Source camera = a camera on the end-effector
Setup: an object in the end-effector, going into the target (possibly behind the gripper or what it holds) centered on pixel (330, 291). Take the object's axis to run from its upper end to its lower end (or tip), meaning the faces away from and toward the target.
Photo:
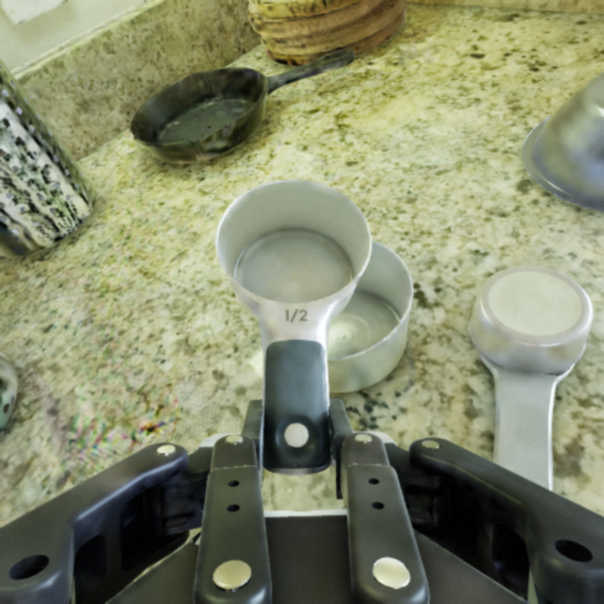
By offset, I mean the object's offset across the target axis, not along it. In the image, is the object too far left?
Yes
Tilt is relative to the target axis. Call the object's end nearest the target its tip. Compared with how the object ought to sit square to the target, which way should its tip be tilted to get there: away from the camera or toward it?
Toward it
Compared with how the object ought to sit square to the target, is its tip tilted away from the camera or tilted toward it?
Away from the camera
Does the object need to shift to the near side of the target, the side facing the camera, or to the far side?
near
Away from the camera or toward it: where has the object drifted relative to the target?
Away from it
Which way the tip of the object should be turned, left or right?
It should be turned to the right.
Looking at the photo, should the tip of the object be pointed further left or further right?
It should be pointed further right.
